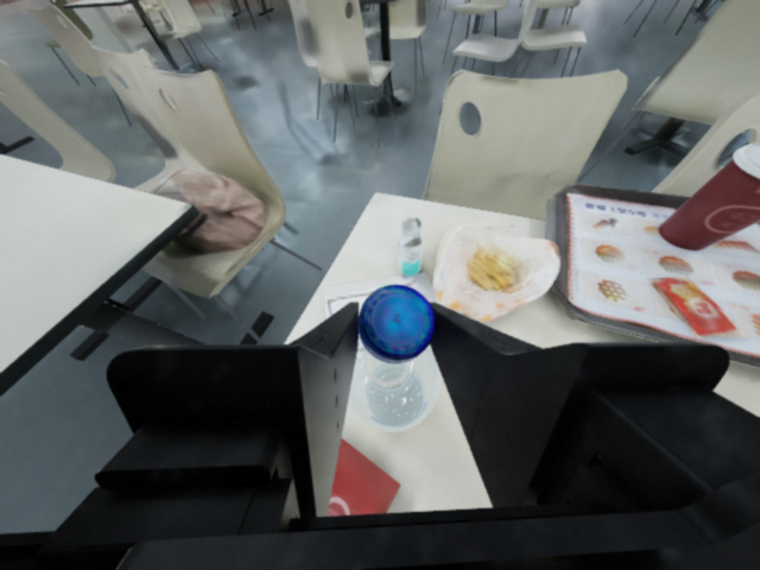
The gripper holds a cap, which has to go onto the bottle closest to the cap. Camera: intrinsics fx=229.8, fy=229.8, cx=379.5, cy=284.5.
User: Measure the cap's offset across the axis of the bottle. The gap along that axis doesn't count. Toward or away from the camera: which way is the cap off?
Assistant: Away from the camera
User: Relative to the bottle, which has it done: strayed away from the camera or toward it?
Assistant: away
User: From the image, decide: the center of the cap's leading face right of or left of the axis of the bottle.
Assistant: right
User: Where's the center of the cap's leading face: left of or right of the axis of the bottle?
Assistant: right
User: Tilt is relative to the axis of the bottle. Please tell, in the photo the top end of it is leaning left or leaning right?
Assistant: right
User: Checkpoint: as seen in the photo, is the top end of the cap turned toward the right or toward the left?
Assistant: right
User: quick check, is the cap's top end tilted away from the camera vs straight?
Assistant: no
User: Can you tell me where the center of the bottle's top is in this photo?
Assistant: (386, 357)
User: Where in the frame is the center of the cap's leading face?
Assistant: (393, 327)
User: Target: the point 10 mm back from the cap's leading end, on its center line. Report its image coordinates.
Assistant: (396, 322)
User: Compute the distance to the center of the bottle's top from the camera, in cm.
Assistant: 13.1 cm
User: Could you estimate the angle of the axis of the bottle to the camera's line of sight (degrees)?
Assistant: 14
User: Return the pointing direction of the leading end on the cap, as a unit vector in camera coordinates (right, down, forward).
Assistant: [-0.07, 0.38, 0.92]
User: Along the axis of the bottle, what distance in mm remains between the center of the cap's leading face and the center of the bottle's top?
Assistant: Can't tell exactly when looking along the axis: probably 17 to 32 mm. A side view would settle it.
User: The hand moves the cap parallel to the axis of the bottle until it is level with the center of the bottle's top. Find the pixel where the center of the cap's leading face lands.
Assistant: (395, 343)
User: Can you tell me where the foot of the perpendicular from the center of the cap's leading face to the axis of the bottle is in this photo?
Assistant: (383, 343)
